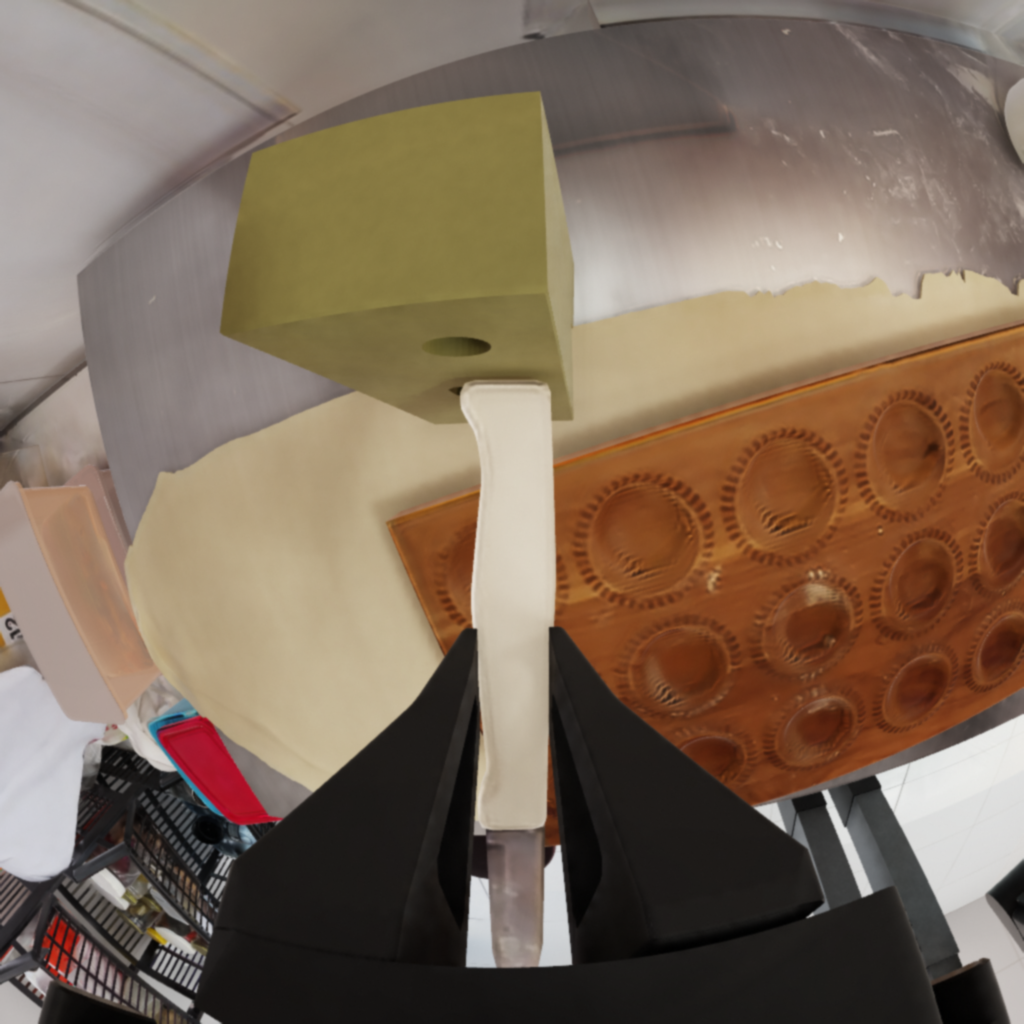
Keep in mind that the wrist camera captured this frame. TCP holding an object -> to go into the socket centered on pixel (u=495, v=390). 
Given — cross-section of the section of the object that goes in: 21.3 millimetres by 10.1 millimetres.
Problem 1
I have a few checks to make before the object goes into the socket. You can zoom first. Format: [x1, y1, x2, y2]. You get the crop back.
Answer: [380, 240, 780, 640]
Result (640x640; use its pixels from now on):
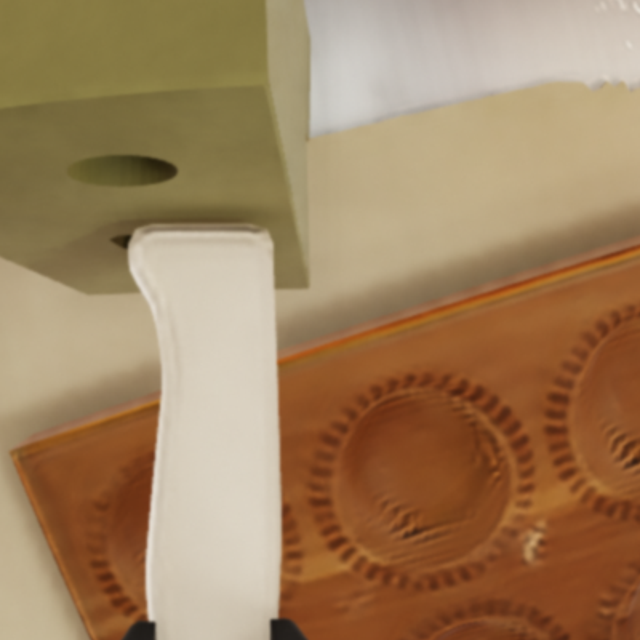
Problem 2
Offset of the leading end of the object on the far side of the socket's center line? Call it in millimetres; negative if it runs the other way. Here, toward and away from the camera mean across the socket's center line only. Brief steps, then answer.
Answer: Leading end at (202, 230), socket at (185, 240)
Gap along the axis ≈ 1.8 mm
Pushed straight in, it lands at (202, 218)
Its miss has a component of 22.1 px closer to the camera
Scale that way ≈ 1.36 px/mm
Offset = 22.1 / 1.36 = 16.2 mm
Final answer: -16.2
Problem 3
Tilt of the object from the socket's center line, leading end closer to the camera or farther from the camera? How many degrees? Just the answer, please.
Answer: 7° farther
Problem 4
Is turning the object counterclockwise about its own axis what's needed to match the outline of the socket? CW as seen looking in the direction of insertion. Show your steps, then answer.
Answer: Across its leading end, its midline runs from (135, 230) to (269, 231)
Matched to the socket, that would run from (137, 234) to (269, 227)
So it's rolled about 10° clockwise
Final answer: yes
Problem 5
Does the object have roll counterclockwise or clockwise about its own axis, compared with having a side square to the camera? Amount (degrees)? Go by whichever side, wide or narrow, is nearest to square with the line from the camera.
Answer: 1° clockwise
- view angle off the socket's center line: 78°
